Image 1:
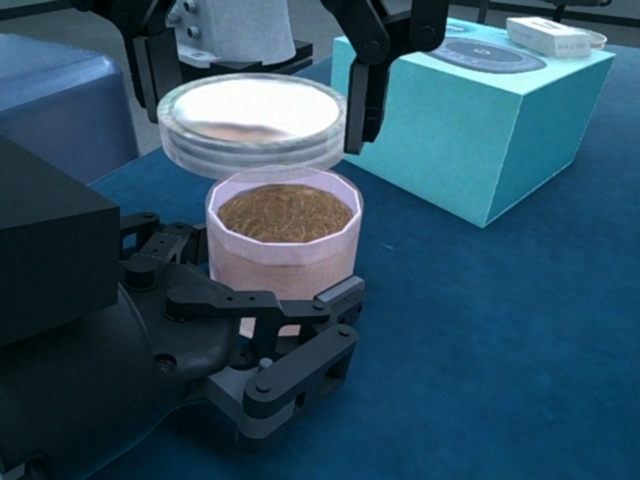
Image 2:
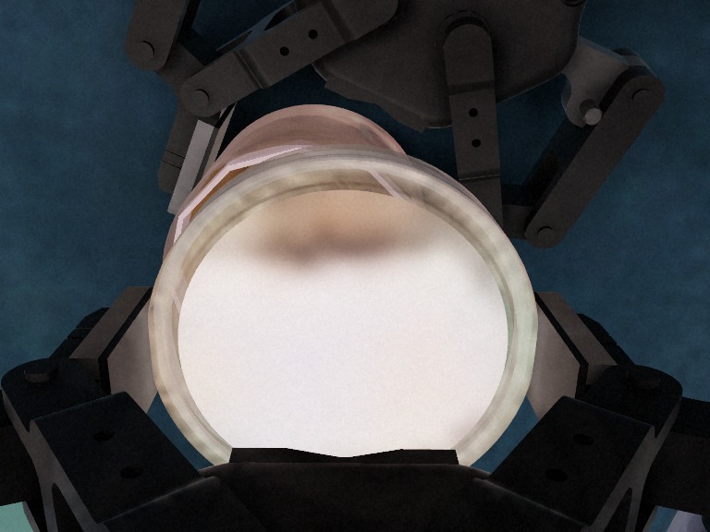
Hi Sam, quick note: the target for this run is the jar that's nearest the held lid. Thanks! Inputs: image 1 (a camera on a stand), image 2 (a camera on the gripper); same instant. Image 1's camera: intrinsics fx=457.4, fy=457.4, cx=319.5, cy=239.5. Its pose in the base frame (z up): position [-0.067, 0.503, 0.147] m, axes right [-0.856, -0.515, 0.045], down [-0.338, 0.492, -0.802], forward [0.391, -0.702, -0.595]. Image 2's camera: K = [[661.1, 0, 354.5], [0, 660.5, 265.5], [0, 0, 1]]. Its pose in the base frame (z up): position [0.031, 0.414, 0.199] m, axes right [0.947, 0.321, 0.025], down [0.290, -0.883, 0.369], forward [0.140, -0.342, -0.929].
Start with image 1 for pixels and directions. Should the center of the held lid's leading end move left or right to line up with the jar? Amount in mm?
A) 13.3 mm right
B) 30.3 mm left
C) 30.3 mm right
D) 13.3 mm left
A

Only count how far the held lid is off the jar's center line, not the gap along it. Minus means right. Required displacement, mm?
-13.3 mm

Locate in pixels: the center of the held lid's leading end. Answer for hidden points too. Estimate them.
[258, 136]

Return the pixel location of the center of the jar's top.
[287, 200]

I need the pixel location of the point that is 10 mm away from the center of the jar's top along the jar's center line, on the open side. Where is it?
[287, 182]

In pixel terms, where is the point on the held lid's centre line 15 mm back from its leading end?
[257, 103]

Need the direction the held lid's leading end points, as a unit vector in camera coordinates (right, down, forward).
[-0.05, 0.79, 0.61]

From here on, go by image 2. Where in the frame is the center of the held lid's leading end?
[343, 322]

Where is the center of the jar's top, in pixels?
[297, 281]

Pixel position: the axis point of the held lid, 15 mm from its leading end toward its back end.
[343, 352]

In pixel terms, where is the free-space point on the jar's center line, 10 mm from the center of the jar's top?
[295, 295]

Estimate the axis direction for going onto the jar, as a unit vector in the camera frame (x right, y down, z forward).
[-0.02, -0.37, 0.93]

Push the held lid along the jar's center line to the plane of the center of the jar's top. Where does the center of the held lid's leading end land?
[342, 267]

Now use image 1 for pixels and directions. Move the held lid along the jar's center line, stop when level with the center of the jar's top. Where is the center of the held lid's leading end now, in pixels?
[260, 200]
